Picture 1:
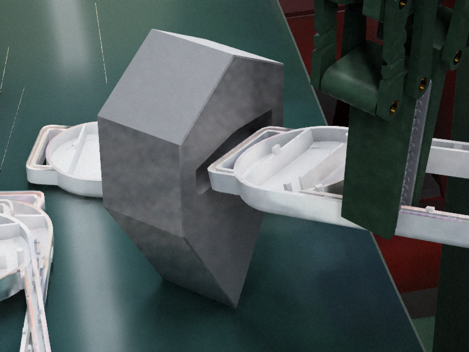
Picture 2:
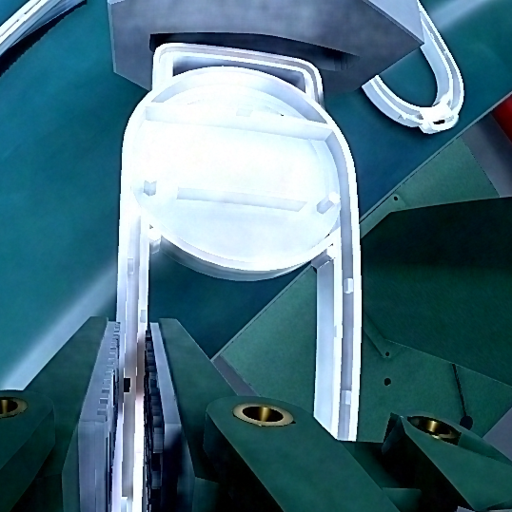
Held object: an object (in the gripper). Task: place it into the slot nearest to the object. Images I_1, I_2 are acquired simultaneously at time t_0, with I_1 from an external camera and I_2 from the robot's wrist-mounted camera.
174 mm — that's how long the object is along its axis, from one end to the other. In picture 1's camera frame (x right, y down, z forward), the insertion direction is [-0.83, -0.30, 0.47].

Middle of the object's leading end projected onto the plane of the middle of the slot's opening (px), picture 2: (234, 43)
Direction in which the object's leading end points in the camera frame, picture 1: [-0.77, -0.12, 0.62]
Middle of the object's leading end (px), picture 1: (236, 157)
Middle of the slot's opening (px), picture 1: (235, 148)
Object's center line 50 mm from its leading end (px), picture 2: (241, 198)
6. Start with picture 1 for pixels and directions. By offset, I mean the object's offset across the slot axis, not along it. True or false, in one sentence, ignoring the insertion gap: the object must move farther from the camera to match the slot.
True, it must move farther from the camera.
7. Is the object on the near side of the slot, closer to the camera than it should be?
Yes
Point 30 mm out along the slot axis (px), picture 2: (263, 131)
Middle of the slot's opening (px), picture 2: (257, 47)
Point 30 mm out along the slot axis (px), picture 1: (289, 168)
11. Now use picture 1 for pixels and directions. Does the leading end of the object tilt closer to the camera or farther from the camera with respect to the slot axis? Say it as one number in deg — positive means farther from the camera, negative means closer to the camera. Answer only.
11
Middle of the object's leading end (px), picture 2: (235, 58)
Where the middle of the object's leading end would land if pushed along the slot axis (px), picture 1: (226, 153)
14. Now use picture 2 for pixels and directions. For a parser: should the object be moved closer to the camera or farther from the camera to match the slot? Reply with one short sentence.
It should be moved farther from the camera.
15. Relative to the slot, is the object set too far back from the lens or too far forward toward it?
Too far forward toward the lens, 3 mm.
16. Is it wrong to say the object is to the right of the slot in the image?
Yes
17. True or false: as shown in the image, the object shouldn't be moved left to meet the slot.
True
